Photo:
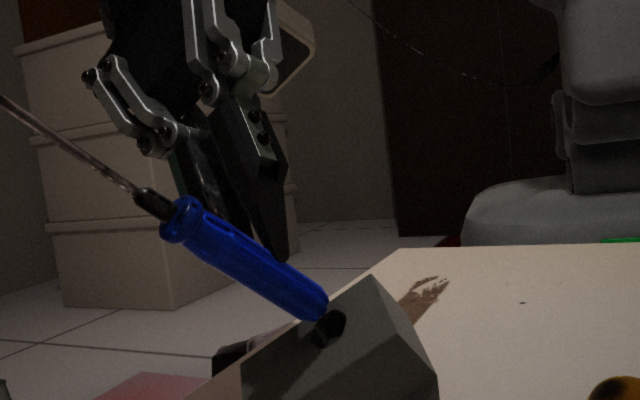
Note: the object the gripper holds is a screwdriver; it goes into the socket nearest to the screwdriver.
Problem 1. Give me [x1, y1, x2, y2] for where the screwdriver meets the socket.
[220, 210, 410, 400]
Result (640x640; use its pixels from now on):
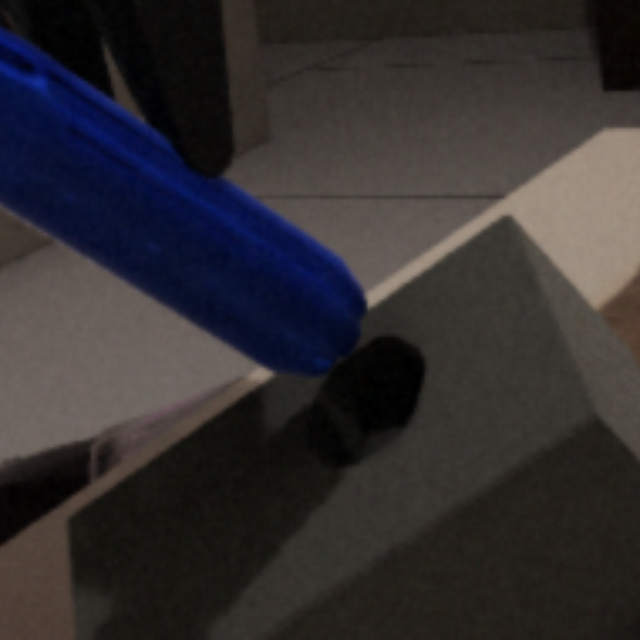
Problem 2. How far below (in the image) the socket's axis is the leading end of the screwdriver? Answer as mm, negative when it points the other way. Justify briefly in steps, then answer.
Leading end at (335,332), socket at (364,400)
Gap along the axis ≈ 8.5 mm
Pushed straight in, it lands at (379,376)
Its miss has a component of 27.7 px toward the top of the picture
Scale that way ≈ 9.22 px/mm
Offset = 27.7 / 9.22 = 3.0 mm
Answer: -3.0
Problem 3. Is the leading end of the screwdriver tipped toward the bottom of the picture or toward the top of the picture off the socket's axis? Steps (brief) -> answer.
Leading end at (335,332)
30 mm back along its center line: (136,202)
If it were straight, that would be at (162,162)
The difference has a component of 46.7 px toward the bottom of the picture
At about 10.14 px/mm, that's 46.7 / 10.14 = 4.6 mm
Its back end leans asin(4.6 / 30) = 9° that way, so its leading end points toward the top of the picture
Answer: up
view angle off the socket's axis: 51°
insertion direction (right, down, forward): [0.58, 0.66, 0.48]
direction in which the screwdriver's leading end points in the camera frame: [0.66, 0.53, 0.53]
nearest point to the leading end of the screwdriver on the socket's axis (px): (319,356)
